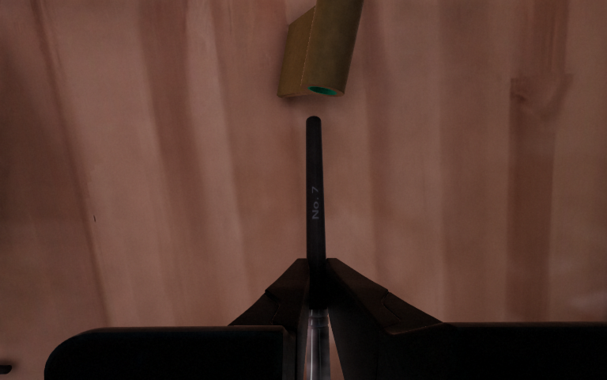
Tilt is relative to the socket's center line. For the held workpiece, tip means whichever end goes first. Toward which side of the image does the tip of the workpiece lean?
Left

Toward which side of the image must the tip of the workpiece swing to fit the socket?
Right

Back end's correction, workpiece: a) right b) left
b

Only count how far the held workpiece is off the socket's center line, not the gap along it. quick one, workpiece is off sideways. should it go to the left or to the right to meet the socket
to the right

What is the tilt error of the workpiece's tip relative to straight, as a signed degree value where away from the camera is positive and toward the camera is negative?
+26°

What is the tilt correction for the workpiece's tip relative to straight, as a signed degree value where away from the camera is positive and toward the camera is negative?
-26°
